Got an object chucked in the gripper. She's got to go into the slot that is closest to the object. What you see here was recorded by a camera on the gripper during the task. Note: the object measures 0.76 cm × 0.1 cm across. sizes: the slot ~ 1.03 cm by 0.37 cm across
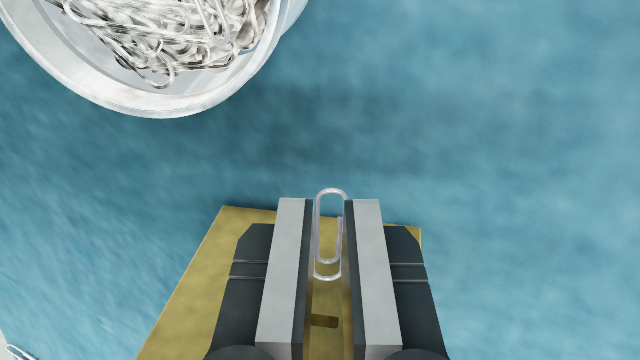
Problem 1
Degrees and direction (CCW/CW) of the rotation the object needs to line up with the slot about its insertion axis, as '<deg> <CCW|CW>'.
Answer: 9.1 CW

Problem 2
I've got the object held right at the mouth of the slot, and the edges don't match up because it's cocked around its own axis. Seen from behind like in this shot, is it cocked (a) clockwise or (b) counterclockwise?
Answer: b

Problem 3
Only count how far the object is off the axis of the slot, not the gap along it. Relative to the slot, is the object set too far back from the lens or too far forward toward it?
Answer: Too far back from the lens, 1.6 mm.

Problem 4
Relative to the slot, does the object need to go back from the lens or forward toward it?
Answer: Forward toward the lens, 1.6 mm.

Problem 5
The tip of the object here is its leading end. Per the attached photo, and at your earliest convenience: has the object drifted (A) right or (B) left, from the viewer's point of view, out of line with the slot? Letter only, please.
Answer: A

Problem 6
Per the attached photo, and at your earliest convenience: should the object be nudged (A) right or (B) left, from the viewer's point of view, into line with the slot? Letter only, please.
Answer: B

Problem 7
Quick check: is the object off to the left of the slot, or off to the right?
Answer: It's off to the right.

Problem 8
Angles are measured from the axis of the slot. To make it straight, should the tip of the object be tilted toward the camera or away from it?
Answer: The tip should be tilted 9.8° toward the camera.
